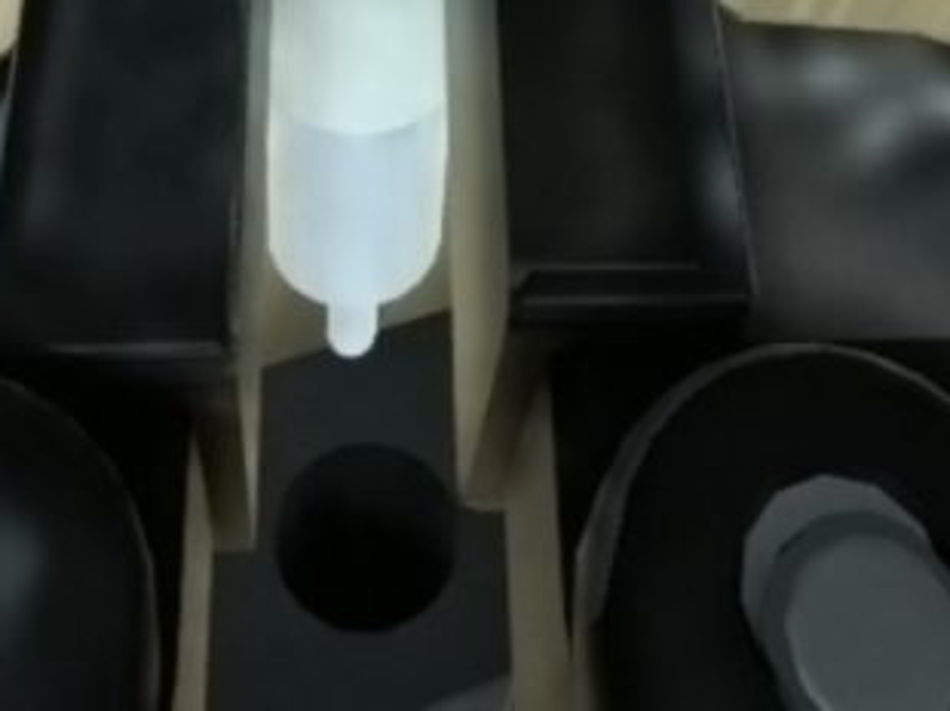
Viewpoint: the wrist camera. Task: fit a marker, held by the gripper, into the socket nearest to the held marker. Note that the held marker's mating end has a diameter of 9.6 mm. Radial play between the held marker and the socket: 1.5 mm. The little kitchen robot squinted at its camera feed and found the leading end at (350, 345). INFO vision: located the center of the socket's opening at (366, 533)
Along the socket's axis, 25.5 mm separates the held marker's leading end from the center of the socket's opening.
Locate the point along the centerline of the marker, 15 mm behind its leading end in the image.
(356, 177)
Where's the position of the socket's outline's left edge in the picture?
(273, 529)
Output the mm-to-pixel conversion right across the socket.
14.6
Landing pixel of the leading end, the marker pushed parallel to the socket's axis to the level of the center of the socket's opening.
(339, 571)
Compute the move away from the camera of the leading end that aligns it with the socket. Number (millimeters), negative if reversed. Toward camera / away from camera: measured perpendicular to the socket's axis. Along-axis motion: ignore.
+2.6
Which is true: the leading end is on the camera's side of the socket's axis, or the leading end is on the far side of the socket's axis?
camera's side
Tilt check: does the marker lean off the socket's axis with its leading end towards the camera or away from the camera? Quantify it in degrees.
1° towards
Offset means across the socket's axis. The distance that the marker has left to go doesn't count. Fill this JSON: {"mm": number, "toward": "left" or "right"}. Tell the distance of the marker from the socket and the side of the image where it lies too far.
{"mm": 1.7, "toward": "left"}
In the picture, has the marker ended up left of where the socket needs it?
Yes
